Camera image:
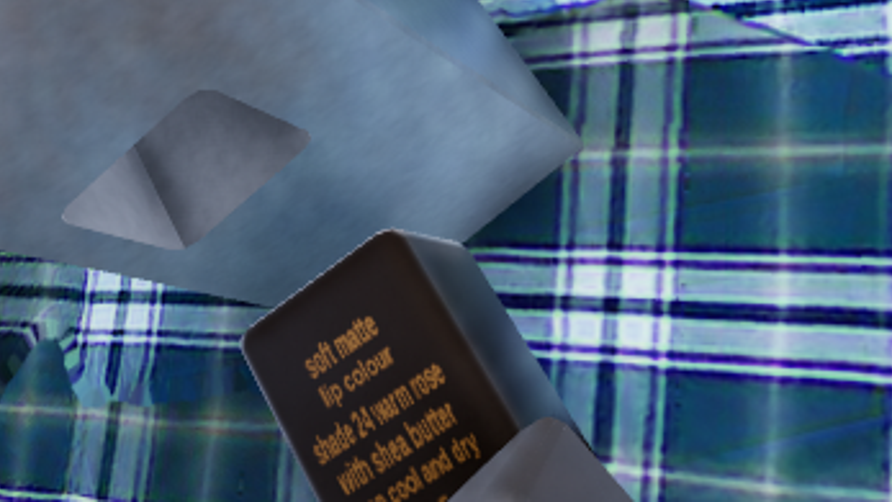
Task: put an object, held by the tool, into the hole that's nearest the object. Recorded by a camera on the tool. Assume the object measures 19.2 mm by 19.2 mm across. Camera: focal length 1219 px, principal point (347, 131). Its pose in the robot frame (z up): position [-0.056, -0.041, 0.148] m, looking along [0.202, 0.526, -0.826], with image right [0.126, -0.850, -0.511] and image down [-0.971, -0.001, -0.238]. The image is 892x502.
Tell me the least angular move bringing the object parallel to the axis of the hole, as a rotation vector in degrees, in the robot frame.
[-4, 5, 3]
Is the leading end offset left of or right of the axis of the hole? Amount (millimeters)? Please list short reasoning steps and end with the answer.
Leading end at (351, 283), hole at (191, 176)
Gap along the axis ≈ 16.4 mm
Pushed straight in, it lands at (278, 154)
Its miss has a component of 86.0 px right
Scale that way ≈ 9.98 px/mm
Offset = 86.0 / 9.98 = 8.6 mm
Answer: Right, 8.6 mm
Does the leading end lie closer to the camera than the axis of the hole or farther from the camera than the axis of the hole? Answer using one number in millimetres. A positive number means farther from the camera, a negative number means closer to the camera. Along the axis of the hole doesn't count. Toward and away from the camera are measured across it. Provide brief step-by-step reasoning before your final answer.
Leading end at (351, 283), hole at (191, 176)
Gap along the axis ≈ 16.4 mm
Pushed straight in, it lands at (278, 154)
Its miss has a component of 22.1 px farther from the camera
Scale that way ≈ 5.1 px/mm
Offset = 22.1 / 5.1 = 4.3 mm
Answer: +4.3
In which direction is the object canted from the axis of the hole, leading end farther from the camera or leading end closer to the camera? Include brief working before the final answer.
If it were straight, the object would be seen about 67° from end-on
It's seen about 74° from end-on
Its back end leans 74 - 67 = 7° farther from the camera, so its leading end points closer to the camera
Answer: Closer
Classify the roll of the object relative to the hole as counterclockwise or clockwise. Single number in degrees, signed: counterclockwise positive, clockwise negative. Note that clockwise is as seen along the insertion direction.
-1
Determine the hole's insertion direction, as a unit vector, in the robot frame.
[0.76, 0.65, 0.00]
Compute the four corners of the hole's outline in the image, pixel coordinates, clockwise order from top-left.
(52, 219), (200, 83), (319, 136), (184, 253)
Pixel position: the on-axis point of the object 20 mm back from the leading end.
(457, 471)
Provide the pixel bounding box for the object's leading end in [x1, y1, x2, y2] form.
[226, 218, 463, 337]
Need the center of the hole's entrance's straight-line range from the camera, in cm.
12.1 cm
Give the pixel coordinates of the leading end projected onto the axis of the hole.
(261, 311)
